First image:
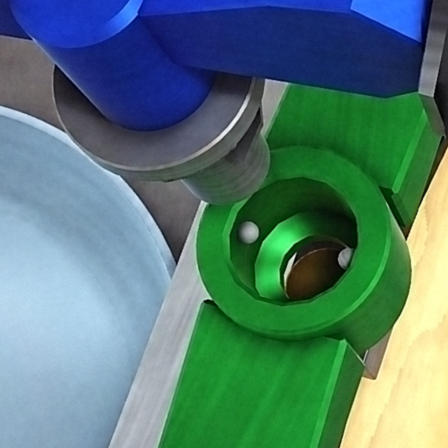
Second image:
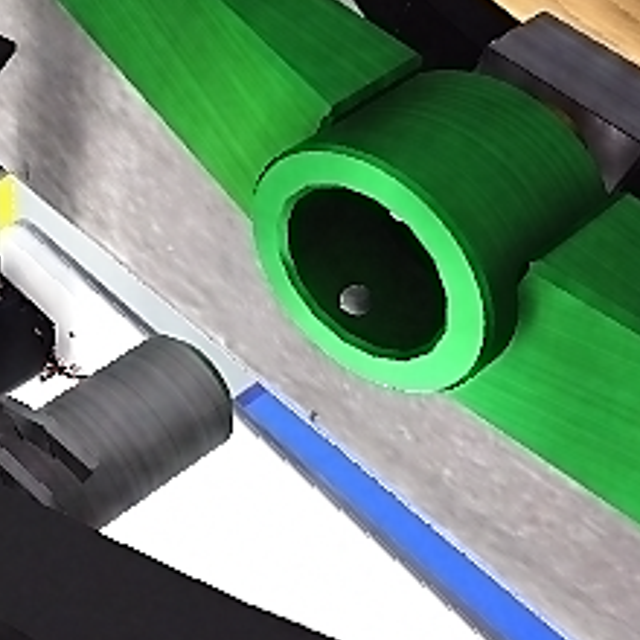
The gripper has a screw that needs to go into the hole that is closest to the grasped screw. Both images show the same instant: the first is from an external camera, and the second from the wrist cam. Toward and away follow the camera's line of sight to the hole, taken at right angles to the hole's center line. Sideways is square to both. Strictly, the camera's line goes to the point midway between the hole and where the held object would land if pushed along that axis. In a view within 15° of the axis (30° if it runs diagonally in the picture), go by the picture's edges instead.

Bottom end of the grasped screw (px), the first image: (229, 166)
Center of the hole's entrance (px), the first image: (292, 237)
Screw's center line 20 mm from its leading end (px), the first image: (182, 106)
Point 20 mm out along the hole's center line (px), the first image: (255, 188)
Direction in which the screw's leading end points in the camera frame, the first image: [0.14, 0.28, 0.95]
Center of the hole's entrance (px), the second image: (355, 273)
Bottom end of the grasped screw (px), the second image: (198, 381)
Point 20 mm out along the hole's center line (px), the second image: (220, 366)
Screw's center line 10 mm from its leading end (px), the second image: (117, 434)
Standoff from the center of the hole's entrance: 24.5 mm
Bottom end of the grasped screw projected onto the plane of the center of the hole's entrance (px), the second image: (370, 262)
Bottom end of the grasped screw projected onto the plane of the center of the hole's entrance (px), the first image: (276, 228)
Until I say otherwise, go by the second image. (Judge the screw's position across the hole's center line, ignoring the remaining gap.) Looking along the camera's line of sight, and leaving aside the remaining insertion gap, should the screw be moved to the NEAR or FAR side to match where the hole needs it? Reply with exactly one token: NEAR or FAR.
FAR
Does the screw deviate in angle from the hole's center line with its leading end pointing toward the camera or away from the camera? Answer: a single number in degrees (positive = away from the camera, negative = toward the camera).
-1
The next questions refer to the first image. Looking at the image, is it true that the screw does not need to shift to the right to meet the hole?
No
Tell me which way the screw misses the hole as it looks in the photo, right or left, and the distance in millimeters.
Left, 2.4 millimeters
